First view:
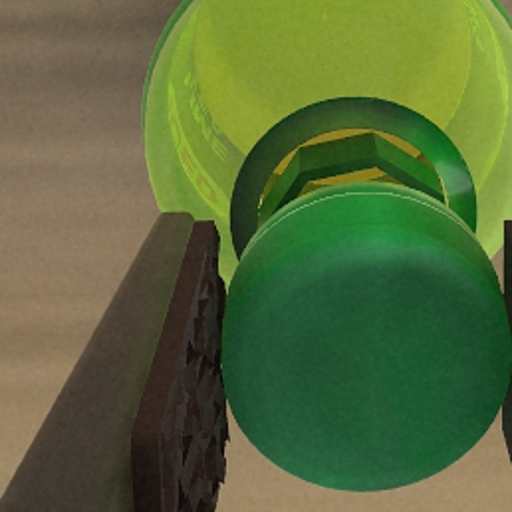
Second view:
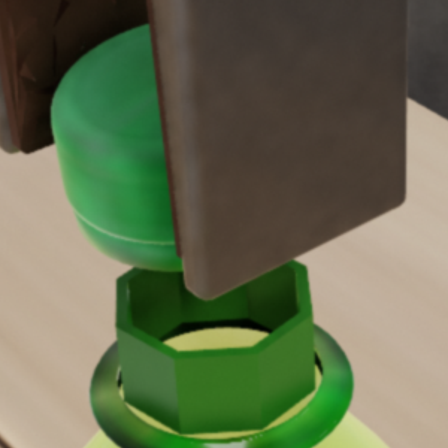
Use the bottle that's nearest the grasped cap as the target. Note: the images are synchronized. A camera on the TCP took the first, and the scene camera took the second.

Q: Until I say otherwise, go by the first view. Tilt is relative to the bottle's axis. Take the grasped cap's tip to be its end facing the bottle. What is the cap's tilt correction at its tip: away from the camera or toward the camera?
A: The tip needs 5° away from the camera.
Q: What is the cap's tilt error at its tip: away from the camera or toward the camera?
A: The tip is off by 5° toward the camera.
